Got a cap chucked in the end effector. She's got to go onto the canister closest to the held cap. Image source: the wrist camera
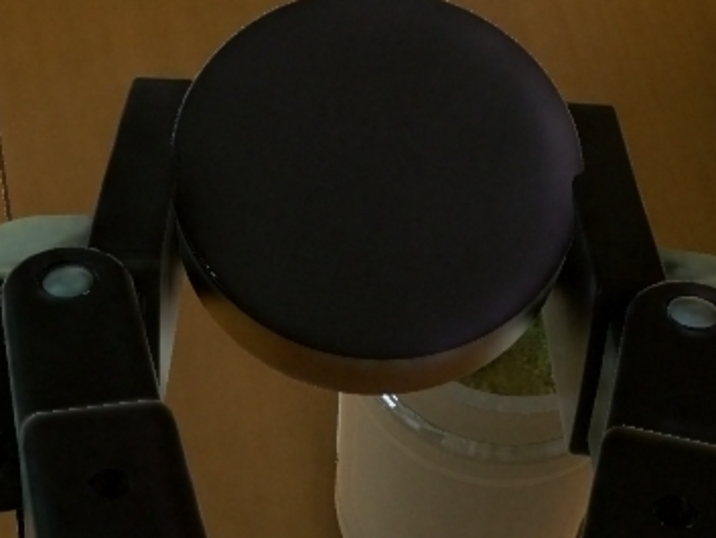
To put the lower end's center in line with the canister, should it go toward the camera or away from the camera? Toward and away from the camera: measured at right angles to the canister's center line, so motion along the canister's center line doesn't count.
Away

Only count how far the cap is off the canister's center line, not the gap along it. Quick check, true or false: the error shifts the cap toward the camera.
True

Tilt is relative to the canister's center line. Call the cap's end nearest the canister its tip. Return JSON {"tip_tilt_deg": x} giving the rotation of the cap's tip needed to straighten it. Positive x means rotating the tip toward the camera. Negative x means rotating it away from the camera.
{"tip_tilt_deg": 5}

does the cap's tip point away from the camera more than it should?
yes

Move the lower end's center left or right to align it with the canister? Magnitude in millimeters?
18 mm right

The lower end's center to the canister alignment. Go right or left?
Right

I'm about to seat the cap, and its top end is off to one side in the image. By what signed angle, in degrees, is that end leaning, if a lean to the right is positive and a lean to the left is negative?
2°

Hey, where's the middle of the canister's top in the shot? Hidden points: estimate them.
(511, 269)

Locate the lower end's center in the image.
(370, 206)

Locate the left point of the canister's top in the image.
(360, 244)

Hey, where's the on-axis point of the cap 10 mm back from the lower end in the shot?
(376, 167)

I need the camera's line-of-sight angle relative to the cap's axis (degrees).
25

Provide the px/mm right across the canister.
8.0

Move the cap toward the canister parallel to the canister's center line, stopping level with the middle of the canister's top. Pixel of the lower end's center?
(364, 295)

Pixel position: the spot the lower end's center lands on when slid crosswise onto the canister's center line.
(533, 178)
